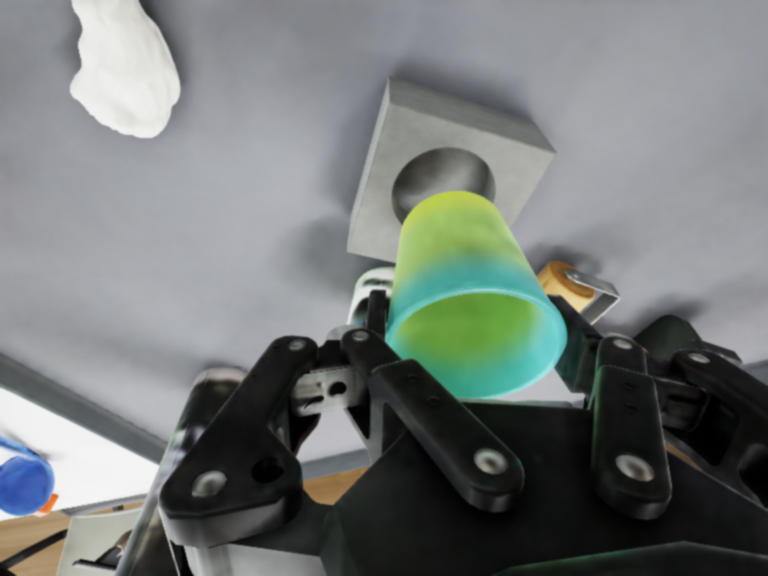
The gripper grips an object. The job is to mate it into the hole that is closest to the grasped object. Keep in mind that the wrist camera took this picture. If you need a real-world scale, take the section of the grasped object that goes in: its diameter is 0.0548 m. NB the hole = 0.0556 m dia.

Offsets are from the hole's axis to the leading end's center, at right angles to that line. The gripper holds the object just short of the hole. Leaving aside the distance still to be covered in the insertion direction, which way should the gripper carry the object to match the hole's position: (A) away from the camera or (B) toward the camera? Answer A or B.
B
